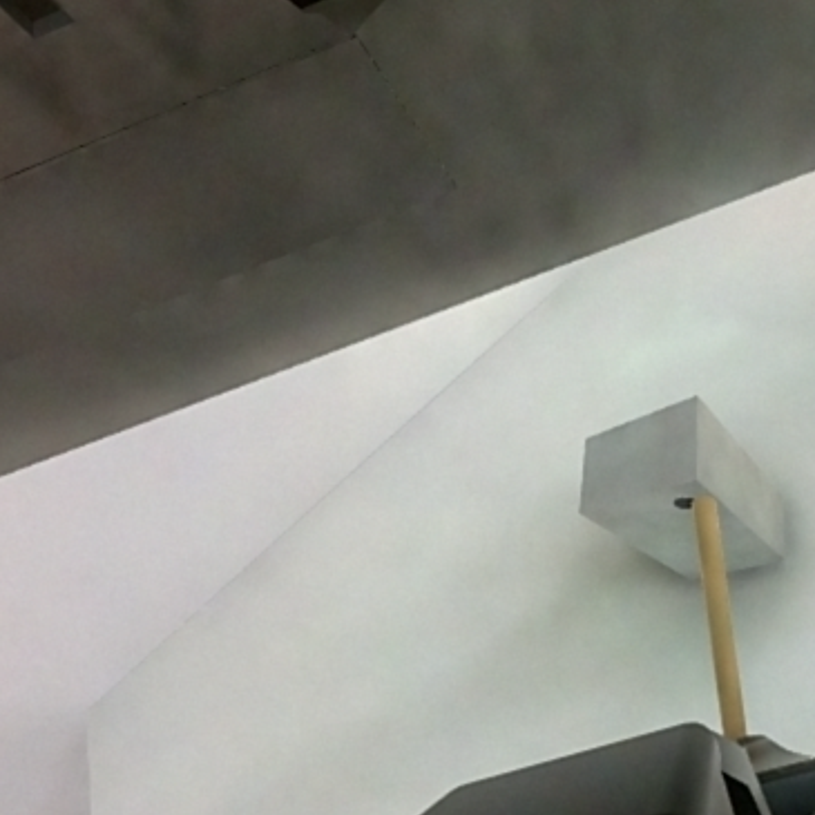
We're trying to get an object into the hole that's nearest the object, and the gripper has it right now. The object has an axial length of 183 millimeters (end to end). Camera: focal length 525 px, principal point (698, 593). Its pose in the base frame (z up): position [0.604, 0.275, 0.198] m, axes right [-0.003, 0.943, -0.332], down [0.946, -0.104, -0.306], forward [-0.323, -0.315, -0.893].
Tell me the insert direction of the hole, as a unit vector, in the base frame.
[-1.00, 0.00, 0.00]
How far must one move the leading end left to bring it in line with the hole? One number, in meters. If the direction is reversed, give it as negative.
0.0054
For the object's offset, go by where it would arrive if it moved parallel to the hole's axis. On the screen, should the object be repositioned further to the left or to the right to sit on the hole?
It should be repositioned further to the left.
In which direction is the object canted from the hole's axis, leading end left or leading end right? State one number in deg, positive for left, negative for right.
7
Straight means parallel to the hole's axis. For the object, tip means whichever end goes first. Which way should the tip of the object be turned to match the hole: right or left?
Right
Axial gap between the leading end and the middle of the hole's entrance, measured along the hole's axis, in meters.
0.0069 m
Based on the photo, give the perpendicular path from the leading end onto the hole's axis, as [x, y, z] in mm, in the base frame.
[0.0, -9.6, -10.5]
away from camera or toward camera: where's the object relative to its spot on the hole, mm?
toward camera, 13.1 mm
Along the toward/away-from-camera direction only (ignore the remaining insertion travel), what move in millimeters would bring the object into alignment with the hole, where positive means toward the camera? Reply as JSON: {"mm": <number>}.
{"mm": -13.1}
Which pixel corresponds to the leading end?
(703, 502)
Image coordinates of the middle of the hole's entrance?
(685, 503)
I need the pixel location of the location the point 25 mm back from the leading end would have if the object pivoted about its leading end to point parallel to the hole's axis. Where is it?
(703, 585)
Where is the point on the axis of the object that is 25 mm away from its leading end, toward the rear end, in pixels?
(714, 584)
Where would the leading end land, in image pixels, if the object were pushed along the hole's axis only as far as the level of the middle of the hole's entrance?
(703, 481)
